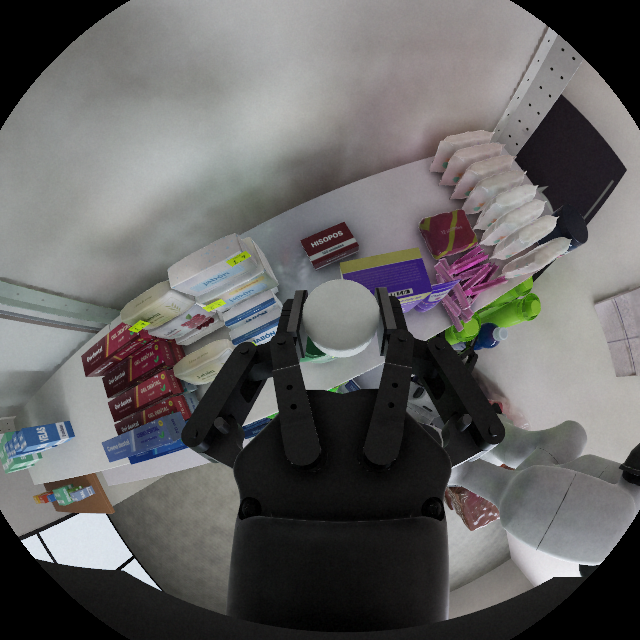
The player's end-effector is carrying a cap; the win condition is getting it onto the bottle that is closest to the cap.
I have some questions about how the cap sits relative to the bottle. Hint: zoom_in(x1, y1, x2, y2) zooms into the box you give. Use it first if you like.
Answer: zoom_in(230, 230, 410, 410)
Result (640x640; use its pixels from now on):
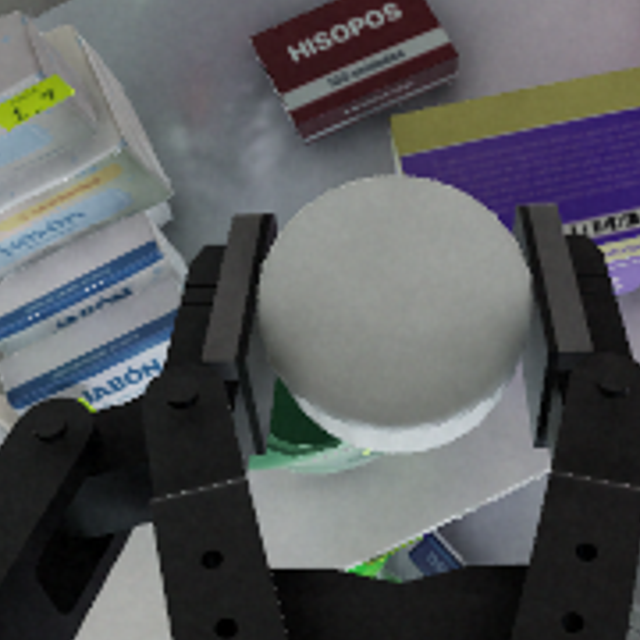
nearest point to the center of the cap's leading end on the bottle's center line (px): (278, 360)
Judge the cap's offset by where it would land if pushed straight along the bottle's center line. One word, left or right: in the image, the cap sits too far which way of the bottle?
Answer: right
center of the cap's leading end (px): (397, 341)
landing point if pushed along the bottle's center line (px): (398, 355)
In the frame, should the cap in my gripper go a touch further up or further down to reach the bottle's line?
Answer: down
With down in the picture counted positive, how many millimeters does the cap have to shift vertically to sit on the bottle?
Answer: 3.2 mm
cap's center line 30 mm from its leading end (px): (397, 304)
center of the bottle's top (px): (296, 370)
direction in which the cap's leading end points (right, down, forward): [0.09, 0.21, 0.97]
